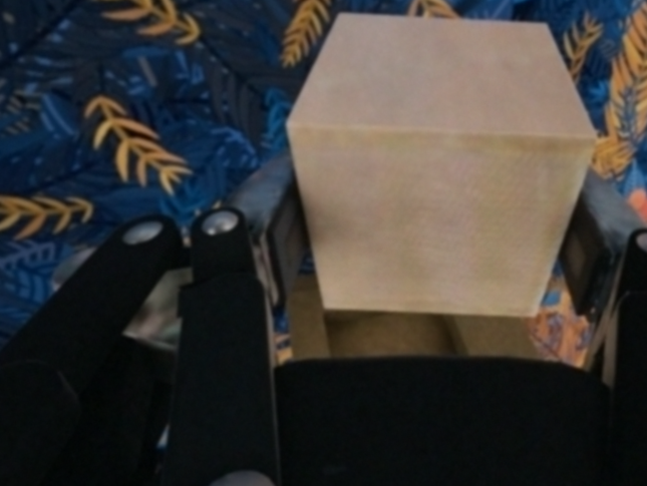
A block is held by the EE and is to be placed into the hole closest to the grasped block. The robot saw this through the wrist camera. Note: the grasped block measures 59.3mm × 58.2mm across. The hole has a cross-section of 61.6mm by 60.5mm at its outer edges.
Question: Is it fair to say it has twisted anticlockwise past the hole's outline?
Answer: No
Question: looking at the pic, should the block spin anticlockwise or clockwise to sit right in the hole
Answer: anticlockwise
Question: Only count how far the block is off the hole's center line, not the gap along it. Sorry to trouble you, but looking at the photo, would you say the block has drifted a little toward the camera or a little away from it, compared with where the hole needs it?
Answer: away
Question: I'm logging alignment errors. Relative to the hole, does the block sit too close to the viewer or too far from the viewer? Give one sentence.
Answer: It sits too far from the viewer.
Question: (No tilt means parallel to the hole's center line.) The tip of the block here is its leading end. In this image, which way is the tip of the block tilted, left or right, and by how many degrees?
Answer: Right, 7 degrees
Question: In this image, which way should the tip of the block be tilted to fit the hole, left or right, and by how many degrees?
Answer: Left, 7 degrees
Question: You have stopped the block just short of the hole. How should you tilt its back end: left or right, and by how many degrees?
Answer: Right, 7°
